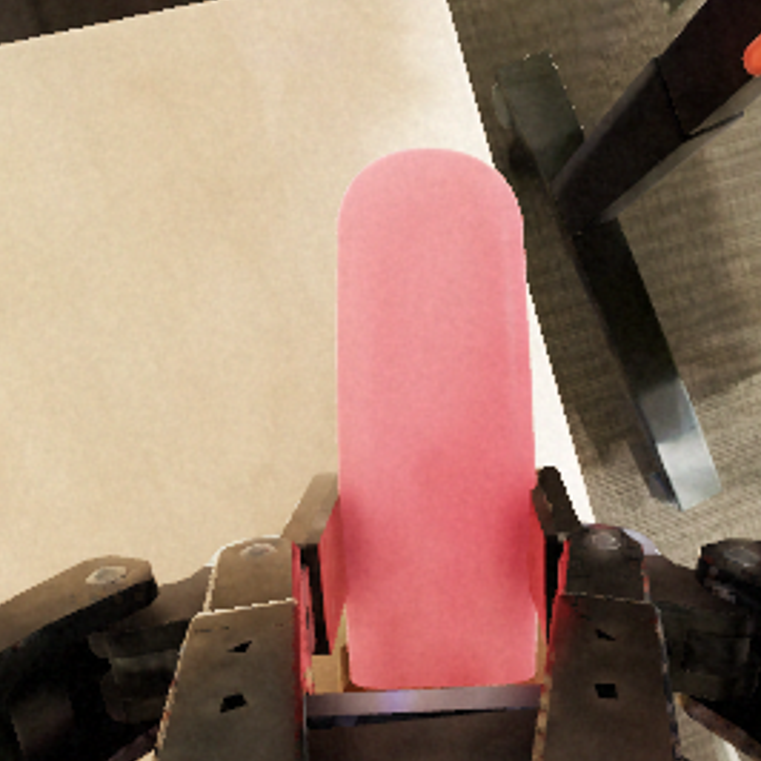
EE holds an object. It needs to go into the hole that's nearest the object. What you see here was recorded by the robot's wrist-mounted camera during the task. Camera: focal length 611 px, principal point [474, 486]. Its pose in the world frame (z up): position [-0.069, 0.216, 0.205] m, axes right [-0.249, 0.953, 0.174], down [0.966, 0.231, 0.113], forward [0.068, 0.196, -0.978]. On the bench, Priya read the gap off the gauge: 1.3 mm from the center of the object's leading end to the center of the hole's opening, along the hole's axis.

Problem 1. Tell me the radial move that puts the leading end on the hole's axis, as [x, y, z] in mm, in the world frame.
[0.1, -2.0, -2.1]
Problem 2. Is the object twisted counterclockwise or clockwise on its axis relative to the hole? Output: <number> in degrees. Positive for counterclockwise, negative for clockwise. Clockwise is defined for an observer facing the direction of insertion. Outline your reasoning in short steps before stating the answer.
Across its leading end, its midline runs from [353, 661] to [532, 656]
Matched to the hole, that would run from [352, 669] to [530, 648]
So it's rolled about 8° clockwise
Answer: -8
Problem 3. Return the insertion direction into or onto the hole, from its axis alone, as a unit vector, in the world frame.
[0.93, 0.29, -0.25]
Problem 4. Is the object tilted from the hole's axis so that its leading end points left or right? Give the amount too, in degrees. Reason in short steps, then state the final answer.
Leading end at [443, 659]
50 mm back along its center line: [437, 454]
If it were straight, that would be at [439, 455]
The difference has a component of 1.6 px left
At about 4.88 px/mm, that's 1.6 / 4.88 = 0.3 mm
Its back end leans asin(0.3 / 50) = 0° that way
Answer: 0 deg
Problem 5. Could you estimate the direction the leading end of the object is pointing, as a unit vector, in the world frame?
[0.93, 0.29, -0.22]
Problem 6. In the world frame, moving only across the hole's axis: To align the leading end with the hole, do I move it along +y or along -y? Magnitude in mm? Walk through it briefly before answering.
Move right ≈ -2.1 mm, along [-0.27, 0.96, 0.11]
Move farther from the camera ≈ 1.9 mm, along [-0.27, 0.03, -0.96]
y: -2.1 × 0.96 + 1.9 × 0.03 = -2.0 mm
Answer: 2.0 mm -y
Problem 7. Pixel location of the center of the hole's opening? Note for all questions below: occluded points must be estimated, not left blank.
[434, 659]
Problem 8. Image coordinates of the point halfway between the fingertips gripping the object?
[440, 508]
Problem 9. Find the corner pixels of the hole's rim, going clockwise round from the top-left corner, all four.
[338, 639], [515, 621], [540, 680], [336, 705]
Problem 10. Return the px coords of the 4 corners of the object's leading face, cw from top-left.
[359, 636], [527, 631], [539, 684], [347, 691]
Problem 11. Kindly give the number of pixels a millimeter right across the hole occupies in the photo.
4.2
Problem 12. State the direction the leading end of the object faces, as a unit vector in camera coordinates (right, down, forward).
[0.01, 0.94, 0.34]
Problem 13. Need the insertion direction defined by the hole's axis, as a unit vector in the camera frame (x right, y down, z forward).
[0.00, 0.93, 0.36]
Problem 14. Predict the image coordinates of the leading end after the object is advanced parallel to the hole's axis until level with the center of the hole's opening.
[443, 663]
